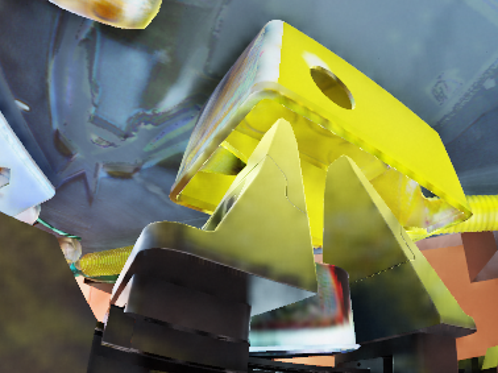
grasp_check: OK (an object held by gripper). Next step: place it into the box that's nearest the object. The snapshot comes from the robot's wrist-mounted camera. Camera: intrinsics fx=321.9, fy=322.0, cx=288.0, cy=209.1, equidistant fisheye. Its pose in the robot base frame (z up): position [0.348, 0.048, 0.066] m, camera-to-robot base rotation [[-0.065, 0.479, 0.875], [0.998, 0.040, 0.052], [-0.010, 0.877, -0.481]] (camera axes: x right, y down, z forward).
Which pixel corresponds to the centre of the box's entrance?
(335, 208)

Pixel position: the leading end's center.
(287, 283)

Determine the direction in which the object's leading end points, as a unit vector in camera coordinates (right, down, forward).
[-0.05, -0.87, 0.49]

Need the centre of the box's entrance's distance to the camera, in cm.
12.3 cm

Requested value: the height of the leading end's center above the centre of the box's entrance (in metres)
0.0318 m

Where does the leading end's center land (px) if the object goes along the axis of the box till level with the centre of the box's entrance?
(288, 195)

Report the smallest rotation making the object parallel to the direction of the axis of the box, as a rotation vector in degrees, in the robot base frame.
[3, 1, 0]

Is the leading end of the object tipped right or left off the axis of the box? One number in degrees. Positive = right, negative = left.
-3

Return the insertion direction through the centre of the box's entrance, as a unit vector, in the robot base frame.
[0.00, 0.00, -1.00]

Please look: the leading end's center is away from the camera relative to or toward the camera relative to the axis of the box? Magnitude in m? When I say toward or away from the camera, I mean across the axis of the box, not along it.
toward, 0.0108 m

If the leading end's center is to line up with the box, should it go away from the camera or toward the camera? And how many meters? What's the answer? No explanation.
away, 0.0108 m

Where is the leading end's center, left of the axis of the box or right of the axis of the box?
left

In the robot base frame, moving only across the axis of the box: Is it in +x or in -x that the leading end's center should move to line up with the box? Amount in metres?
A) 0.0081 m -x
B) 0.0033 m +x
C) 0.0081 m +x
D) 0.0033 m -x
C
